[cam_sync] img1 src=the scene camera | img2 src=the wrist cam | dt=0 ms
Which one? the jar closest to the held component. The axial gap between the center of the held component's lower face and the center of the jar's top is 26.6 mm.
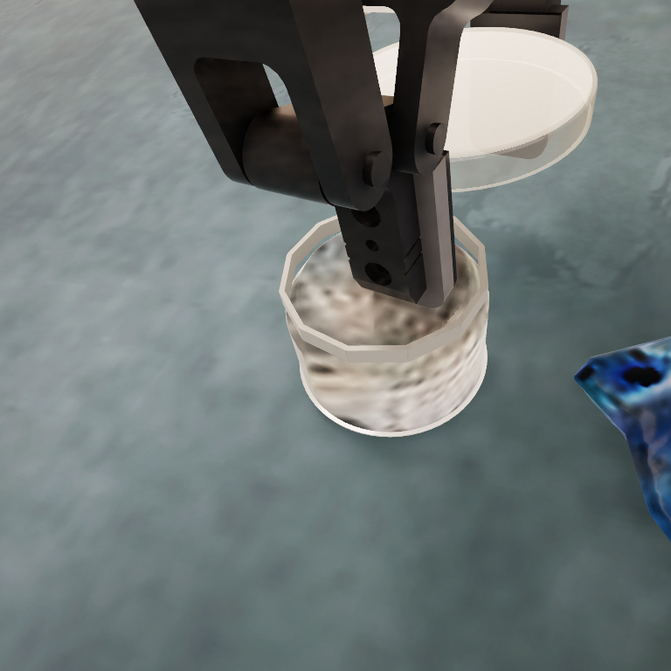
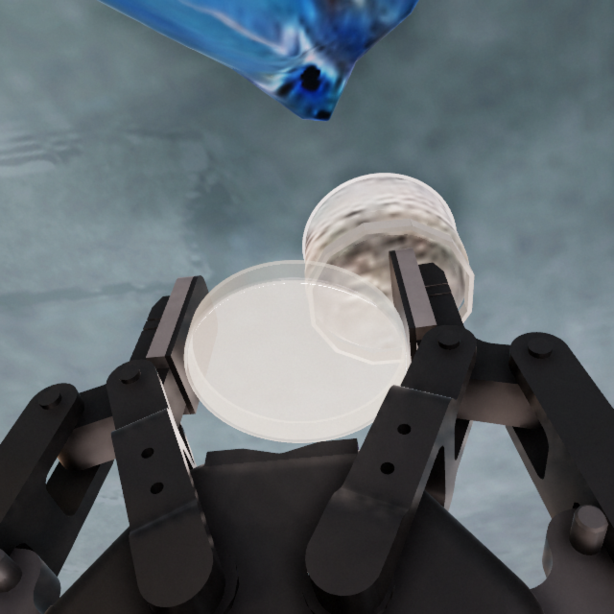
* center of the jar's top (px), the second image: (390, 300)
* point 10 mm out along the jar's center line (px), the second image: (394, 319)
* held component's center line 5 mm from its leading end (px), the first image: (454, 95)
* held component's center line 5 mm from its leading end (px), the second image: (296, 363)

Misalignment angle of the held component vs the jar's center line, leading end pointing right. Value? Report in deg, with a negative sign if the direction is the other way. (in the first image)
2

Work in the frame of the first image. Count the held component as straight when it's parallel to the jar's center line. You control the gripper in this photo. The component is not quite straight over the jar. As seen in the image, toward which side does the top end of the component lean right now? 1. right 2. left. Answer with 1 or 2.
2
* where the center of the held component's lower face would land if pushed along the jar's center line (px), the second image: (298, 296)
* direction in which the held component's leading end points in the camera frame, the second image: [0.02, -0.61, 0.79]
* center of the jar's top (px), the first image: (381, 268)
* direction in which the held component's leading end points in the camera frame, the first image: [0.17, 0.65, 0.74]
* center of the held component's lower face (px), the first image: (454, 116)
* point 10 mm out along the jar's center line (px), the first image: (378, 238)

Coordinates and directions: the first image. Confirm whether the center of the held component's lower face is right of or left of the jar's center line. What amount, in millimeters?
18.7 mm right
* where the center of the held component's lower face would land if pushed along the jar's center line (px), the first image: (452, 207)

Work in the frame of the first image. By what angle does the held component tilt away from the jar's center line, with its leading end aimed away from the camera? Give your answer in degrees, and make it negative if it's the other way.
-2
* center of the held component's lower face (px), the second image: (297, 351)

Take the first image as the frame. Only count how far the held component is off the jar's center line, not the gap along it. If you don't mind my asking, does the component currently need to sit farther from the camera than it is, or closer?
closer

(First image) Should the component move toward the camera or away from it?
toward

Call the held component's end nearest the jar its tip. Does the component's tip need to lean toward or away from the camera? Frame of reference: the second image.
It needs to lean away from the camera.

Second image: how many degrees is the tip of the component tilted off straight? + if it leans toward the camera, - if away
+3°

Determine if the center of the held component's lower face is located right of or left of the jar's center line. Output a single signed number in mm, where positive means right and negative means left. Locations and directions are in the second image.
-28.1

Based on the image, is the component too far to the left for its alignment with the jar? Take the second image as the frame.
Yes
